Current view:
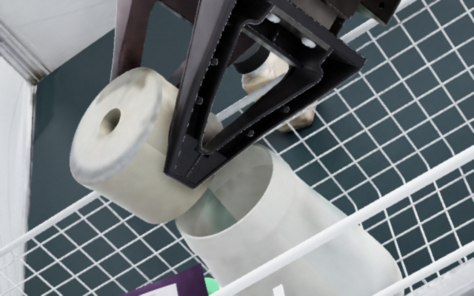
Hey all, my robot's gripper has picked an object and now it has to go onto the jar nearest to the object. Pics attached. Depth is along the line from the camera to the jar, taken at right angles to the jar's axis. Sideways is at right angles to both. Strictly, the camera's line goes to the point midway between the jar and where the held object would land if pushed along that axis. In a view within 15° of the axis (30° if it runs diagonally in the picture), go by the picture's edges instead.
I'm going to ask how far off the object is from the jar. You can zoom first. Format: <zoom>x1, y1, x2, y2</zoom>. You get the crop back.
<zoom>80, 30, 330, 280</zoom>
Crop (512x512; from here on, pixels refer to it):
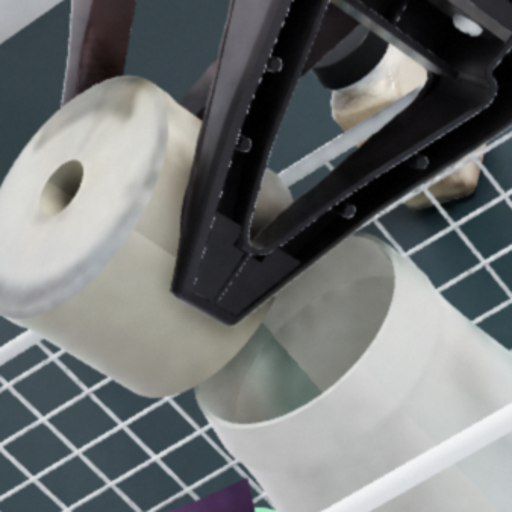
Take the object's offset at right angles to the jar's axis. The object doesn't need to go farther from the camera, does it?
No, it doesn't.
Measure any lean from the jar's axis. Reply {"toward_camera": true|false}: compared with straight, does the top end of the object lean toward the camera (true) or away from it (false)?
{"toward_camera": true}
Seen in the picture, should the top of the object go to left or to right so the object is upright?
right
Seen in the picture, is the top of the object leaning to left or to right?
left
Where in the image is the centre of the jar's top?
(294,326)
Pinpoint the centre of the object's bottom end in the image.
(200,279)
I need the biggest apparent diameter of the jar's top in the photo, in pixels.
250 px
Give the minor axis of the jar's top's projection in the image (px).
140 px
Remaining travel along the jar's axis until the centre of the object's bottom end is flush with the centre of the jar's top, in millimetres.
6 mm
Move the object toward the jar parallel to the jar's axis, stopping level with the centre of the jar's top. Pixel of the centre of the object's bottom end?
(218,298)
